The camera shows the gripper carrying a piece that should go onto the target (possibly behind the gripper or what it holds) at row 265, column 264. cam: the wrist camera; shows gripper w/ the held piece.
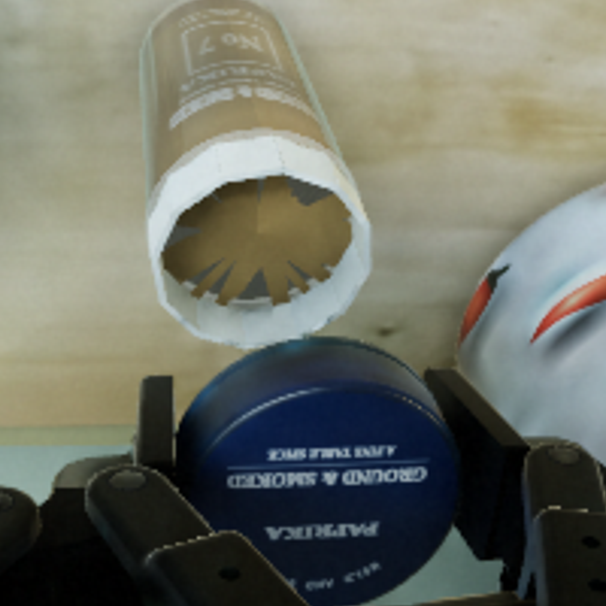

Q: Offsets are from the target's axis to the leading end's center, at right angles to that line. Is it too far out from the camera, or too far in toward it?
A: Too far out from the camera, 19 mm.
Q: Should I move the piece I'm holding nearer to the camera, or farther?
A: I should move it nearer.
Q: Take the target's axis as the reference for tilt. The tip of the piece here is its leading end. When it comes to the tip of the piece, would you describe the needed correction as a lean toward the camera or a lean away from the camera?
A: Toward
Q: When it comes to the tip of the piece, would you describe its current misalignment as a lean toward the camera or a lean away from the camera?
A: Away
